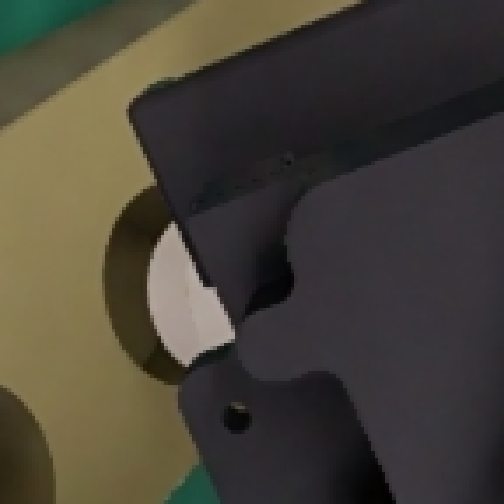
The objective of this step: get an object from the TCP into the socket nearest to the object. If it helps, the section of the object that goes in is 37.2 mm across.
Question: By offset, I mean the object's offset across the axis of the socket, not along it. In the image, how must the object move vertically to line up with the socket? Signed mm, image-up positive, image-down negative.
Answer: +2.7 mm

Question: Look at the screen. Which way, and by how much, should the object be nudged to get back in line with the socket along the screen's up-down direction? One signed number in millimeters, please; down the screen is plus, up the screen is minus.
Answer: -2.7 mm

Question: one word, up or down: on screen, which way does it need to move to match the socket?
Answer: up

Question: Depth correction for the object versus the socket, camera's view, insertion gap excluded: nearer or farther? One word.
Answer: nearer

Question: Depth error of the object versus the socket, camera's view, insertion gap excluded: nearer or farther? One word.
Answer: farther
